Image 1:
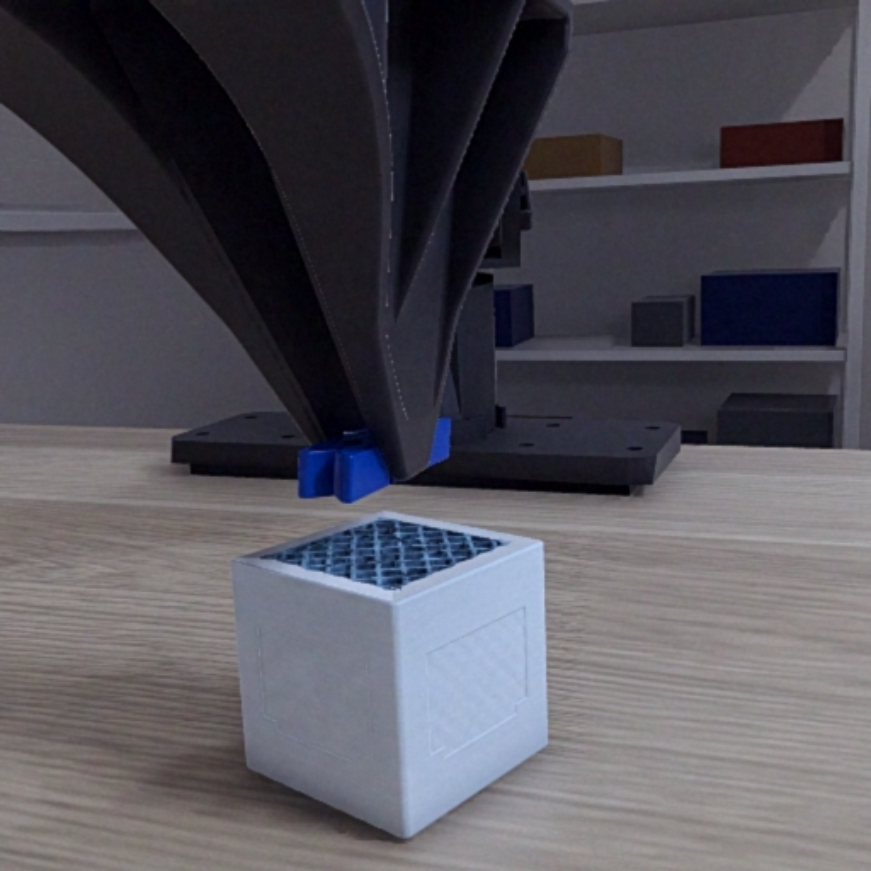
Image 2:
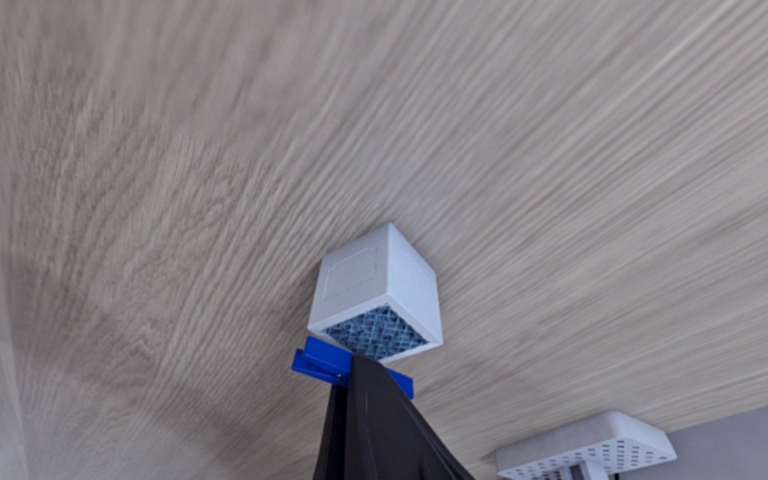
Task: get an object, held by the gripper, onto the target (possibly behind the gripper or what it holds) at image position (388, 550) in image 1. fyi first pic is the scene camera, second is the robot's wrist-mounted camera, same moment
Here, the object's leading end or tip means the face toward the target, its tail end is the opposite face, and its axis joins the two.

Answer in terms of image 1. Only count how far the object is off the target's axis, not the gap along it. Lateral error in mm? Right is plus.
-0.7 mm
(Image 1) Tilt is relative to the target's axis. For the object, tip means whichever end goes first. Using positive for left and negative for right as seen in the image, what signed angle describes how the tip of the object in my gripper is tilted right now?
4°
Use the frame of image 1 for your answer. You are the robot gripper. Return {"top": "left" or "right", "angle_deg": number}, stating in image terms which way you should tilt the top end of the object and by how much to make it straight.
{"top": "left", "angle_deg": 4}
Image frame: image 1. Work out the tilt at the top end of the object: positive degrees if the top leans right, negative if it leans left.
+4°
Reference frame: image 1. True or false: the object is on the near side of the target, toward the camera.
False
